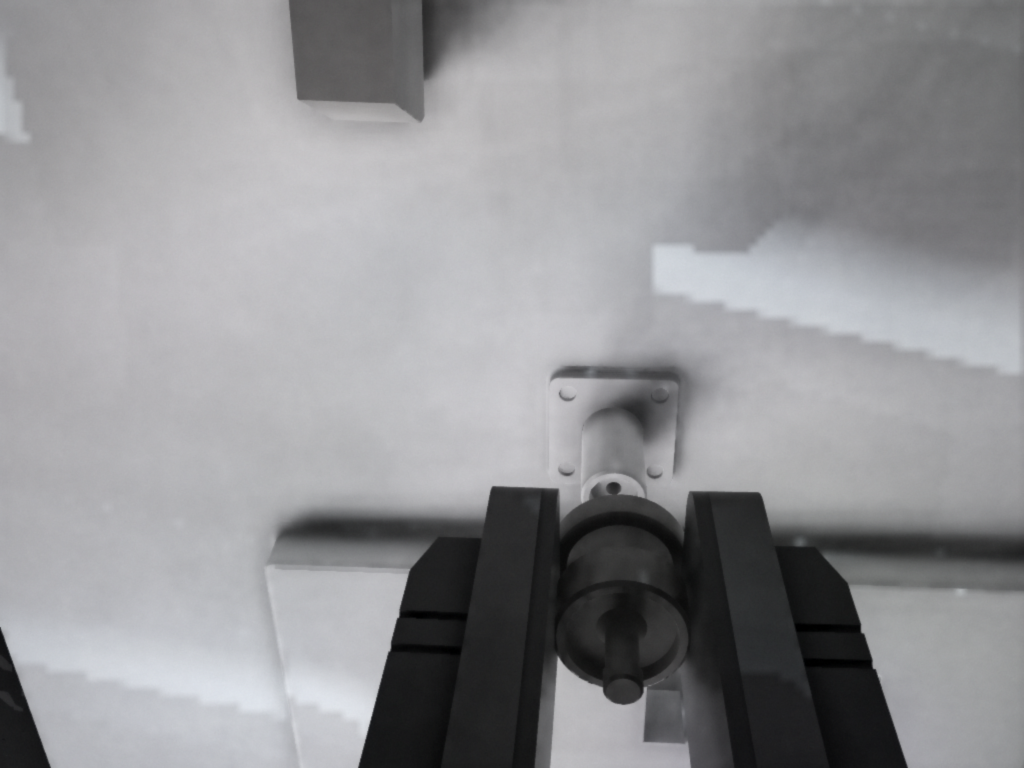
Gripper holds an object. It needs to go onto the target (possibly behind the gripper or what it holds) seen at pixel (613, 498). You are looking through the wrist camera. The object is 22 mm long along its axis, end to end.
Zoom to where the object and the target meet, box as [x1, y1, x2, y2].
[370, 258, 880, 768]
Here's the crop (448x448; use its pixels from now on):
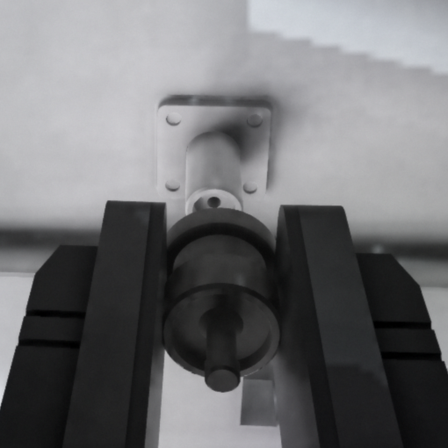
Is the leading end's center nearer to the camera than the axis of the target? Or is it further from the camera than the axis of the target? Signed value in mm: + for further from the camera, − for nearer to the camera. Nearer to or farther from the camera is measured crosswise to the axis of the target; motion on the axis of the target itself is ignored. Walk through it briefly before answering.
Leading end at (219, 255), target at (214, 211)
Gap along the axis ≈ 15.0 mm
Pushed straight on, it lands at (216, 186)
Its miss has a component of 24.7 px nearer to the camera
Scale that way ≈ 5.77 px/mm
Offset = 24.7 / 5.77 = 4.3 mm
Final answer: -4.3
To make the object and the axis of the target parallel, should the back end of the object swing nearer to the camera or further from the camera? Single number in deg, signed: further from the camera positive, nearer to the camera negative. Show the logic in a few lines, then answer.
If it were straight, the object would be seen about 39° from end-on
It's seen about 35° from end-on
Its back end leans 39 - 35 = 4° nearer to the camera, so its leading end points further from the camera
Final answer: 4
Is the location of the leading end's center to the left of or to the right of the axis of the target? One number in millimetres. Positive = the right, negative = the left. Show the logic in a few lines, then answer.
Leading end at (219, 255), target at (214, 211)
Gap along the axis ≈ 15.0 mm
Pushed straight on, it lands at (216, 186)
Its miss has a component of 3.5 px to the right
Scale that way ≈ 7.1 px/mm
Offset = 3.5 / 7.1 = 0.5 mm
Final answer: 0.5
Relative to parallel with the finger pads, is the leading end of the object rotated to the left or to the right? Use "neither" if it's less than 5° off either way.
neither
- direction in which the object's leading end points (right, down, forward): [0.08, -0.44, 0.89]
